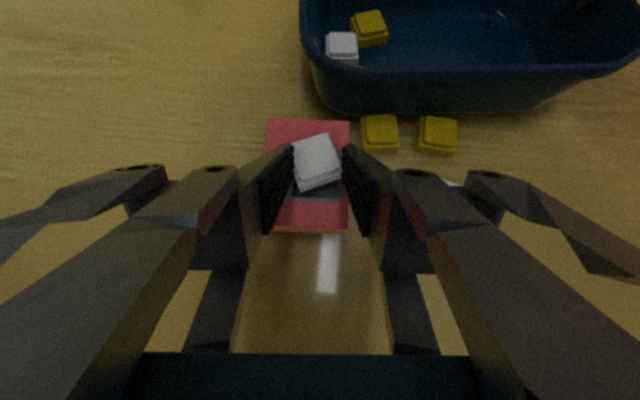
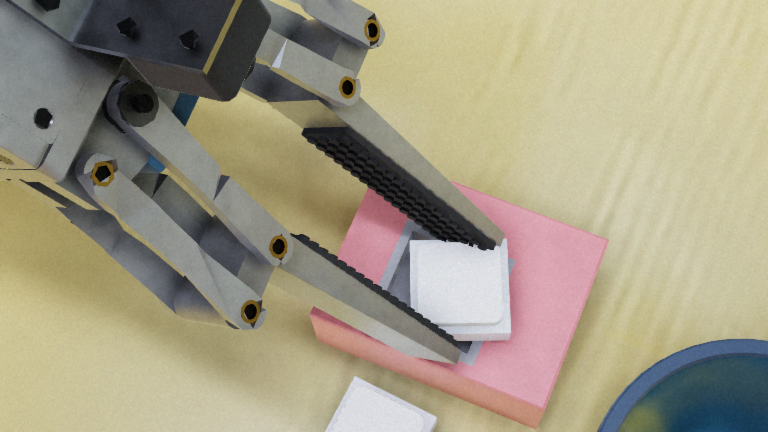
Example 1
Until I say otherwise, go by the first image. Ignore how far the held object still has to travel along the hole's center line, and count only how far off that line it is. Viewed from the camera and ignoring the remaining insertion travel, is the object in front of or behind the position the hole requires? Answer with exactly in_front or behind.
behind
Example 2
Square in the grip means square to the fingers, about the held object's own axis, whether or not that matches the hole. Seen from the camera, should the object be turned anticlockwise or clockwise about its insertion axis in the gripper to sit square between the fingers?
Clockwise
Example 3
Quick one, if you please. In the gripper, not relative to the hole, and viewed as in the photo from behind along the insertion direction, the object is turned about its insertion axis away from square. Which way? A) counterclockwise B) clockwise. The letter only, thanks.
A
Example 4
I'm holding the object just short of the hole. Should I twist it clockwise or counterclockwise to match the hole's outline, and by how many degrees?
Clockwise, 23 degrees.
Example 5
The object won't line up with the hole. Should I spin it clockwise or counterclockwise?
Spin it 23° clockwise.
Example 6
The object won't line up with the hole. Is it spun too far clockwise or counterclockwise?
It's spun 23° too far counterclockwise.
